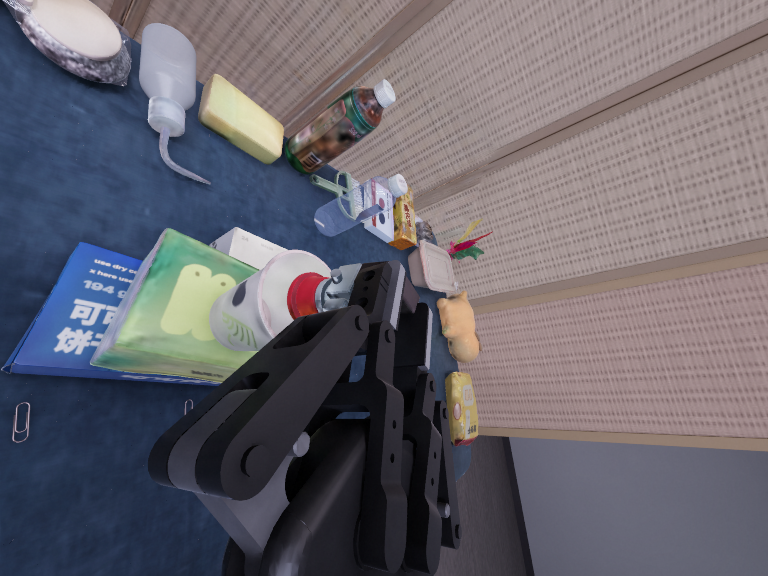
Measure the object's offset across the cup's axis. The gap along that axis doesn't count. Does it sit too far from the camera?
No.
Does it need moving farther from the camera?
Yes.
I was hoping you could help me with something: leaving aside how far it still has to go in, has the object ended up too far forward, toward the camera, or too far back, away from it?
forward
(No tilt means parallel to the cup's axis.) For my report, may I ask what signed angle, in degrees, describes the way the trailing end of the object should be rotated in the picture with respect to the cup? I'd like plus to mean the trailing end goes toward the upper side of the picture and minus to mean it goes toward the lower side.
+9°
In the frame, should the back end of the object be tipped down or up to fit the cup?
up
